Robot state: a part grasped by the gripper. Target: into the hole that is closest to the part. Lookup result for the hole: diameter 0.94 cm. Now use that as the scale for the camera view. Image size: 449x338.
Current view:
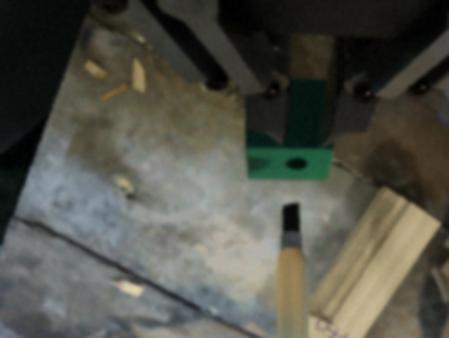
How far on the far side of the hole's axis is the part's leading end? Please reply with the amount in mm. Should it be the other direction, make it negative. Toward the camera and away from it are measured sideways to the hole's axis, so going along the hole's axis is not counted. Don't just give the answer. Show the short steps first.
Leading end at [291, 203], hole at [296, 163]
Gap along the axis ≈ 18.4 mm
Pushed straight in, it lands at [290, 161]
Its miss has a component of 3.0 px nearer to the camera
Scale that way ≈ 1.25 px/mm
Offset = 3.0 / 1.25 = 2.4 mm
Answer: -2.4
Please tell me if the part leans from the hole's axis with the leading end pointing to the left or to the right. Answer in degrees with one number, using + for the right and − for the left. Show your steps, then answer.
Leading end at [291, 203]
50 mm back along its center line: [293, 323]
If it were straight, that would be at [292, 323]
The difference has a component of 0.8 px to the right
At about 2.59 px/mm, that's 0.8 / 2.59 = 0.3 mm
Its tail end leans asin(0.3 / 50) = 0° that way
Answer: 0
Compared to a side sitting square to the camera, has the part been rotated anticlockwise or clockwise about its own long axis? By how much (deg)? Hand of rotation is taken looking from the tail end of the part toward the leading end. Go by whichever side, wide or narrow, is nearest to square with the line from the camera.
Hard to tell from this view: somewhere between 5° anticlockwise and 51° anticlockwise. I'd look again from closer, or from another side.
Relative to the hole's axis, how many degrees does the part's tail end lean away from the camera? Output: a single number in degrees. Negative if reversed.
0
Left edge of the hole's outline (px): [285, 164]
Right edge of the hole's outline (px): [308, 163]
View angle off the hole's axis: 61°
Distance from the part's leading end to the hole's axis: 3.5 mm
